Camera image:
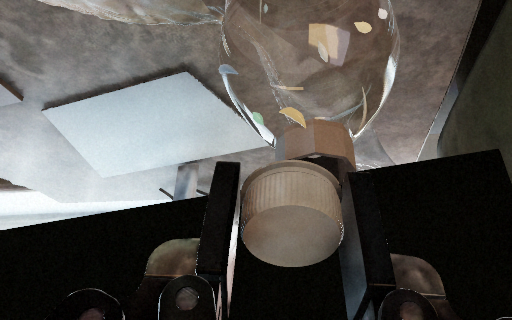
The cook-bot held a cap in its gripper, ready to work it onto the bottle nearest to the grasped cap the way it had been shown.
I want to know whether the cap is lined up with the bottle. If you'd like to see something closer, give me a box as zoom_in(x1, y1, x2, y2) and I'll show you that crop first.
zoom_in(190, 100, 400, 310)
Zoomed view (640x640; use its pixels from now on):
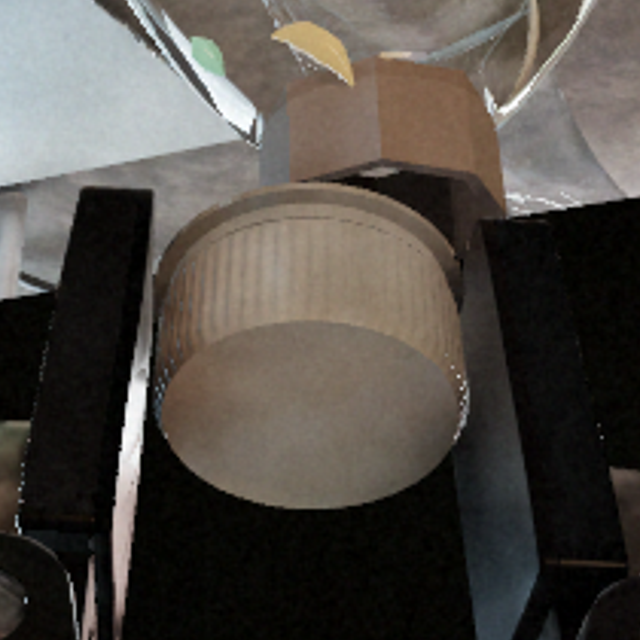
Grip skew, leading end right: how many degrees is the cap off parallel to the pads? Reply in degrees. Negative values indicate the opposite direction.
0
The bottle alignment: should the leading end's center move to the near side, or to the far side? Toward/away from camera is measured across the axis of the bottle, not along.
Near side
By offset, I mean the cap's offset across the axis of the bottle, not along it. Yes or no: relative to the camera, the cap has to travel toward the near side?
Yes
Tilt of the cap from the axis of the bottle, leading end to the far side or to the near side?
Far side
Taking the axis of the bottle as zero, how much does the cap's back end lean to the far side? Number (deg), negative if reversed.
-18
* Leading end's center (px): (307, 296)
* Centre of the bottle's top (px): (382, 222)
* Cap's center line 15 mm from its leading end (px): (309, 416)
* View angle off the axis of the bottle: 61 degrees
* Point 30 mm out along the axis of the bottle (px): (403, 520)
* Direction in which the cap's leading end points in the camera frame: [0.05, -0.65, 0.75]
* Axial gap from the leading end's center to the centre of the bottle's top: 7.1 mm
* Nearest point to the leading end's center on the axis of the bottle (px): (387, 287)
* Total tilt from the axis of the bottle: 18 degrees
